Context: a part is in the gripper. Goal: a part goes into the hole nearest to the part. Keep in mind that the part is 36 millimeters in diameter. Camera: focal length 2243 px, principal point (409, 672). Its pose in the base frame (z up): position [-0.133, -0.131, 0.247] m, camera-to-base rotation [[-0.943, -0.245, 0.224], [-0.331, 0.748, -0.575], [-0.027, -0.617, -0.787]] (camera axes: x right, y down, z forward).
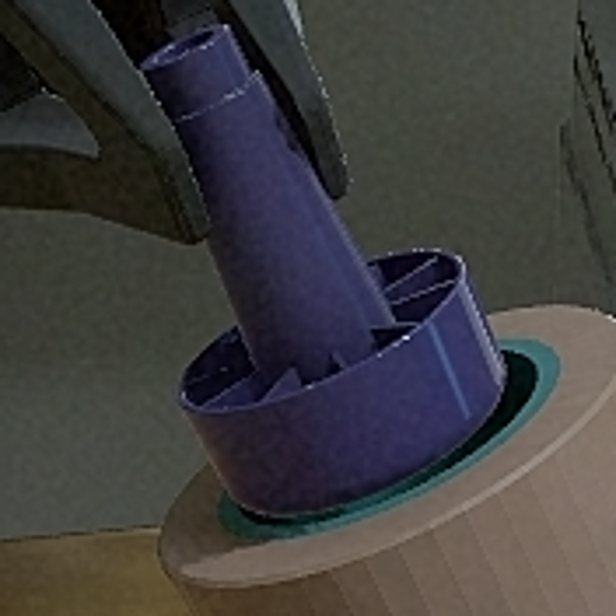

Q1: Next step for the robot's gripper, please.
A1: Shift the part 1.8 mm right and 2.2 mm to the far side. Then push it straight in.
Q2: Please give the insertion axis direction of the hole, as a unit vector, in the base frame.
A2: [-0.49, 0.22, -0.84]
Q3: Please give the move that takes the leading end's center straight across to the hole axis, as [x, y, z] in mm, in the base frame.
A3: [-0.3, -2.8, -0.5]
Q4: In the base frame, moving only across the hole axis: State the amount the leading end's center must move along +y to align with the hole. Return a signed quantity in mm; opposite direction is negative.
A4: -2.8
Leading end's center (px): (373, 443)
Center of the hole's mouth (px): (386, 435)
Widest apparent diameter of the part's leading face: 295 px
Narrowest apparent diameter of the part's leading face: 105 px
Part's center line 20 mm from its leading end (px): (301, 292)
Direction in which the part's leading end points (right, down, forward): [0.40, 0.80, 0.44]
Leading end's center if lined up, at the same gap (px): (384, 430)
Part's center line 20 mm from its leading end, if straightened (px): (299, 292)
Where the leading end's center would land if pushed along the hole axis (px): (375, 447)
